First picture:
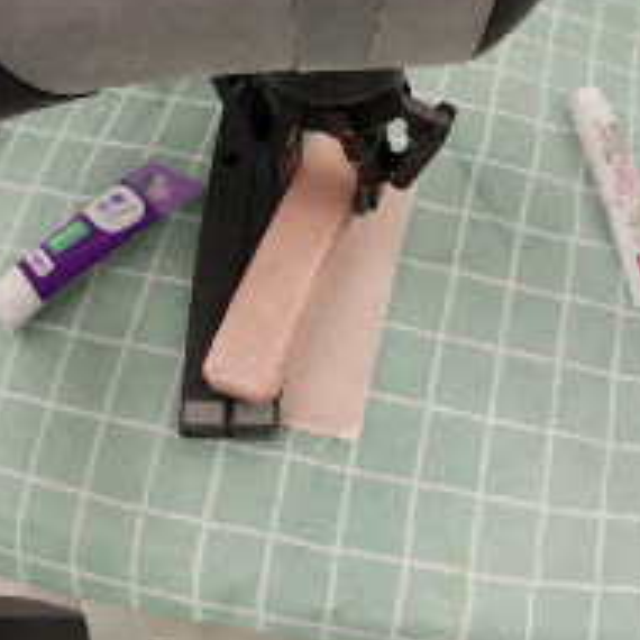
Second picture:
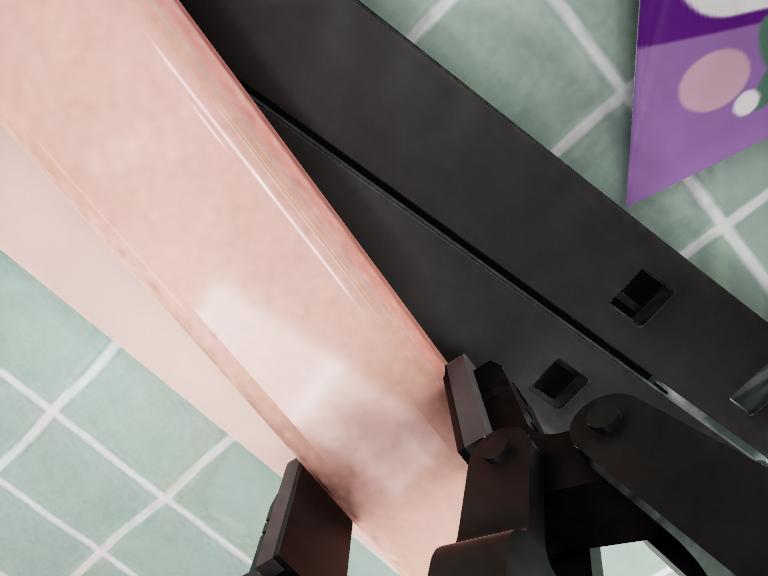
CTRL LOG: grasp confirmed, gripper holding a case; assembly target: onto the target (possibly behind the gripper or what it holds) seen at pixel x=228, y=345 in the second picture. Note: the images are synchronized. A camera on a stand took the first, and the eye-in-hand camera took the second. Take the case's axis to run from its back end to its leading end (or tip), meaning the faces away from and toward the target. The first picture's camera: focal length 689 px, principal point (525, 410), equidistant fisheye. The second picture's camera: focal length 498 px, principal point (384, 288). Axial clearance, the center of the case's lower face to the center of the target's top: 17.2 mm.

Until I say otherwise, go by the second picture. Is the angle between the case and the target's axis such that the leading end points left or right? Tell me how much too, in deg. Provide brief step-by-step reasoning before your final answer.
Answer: Leading end at (296, 300)
10 mm back along its center line: (288, 313)
If it were straight, that would be at (287, 314)
The difference has a component of 0.3 px right
At about 4.12 px/mm, that's 0.3 / 4.12 = 0.1 mm
Its back end leans asin(0.1 / 10) = 1° that way, so its leading end points left
Answer: 1° left
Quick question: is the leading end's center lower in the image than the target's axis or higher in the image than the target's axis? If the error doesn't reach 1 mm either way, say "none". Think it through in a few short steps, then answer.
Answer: Leading end at (296, 300), target at (228, 345)
Gap along the axis ≈ 17.2 mm
Pushed straight on, it lands at (307, 279)
Its miss has a component of 68.0 px up in the image
Scale that way ≈ 3.09 px/mm
Offset = 68.0 / 3.09 = 22.0 mm
Answer: higher
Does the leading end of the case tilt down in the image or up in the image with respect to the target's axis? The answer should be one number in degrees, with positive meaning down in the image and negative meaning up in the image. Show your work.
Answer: Leading end at (296, 300)
10 mm back along its center line: (288, 313)
If it were straight, that would be at (287, 314)
The difference has a component of 1.1 px up in the image
At about 3.84 px/mm, that's 1.1 / 3.84 = 0.3 mm
Its back end leans asin(0.3 / 10) = 2° that way, so its leading end points down in the image
Answer: 2
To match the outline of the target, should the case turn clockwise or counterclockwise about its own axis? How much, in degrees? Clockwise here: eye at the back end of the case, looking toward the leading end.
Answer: 9° counterclockwise
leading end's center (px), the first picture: (299, 252)
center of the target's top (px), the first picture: (350, 279)
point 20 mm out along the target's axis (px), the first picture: (351, 264)
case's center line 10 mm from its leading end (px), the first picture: (298, 244)
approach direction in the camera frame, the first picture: [-0.27, 0.28, 0.92]
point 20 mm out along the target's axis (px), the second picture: (203, 378)
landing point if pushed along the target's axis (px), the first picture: (300, 265)
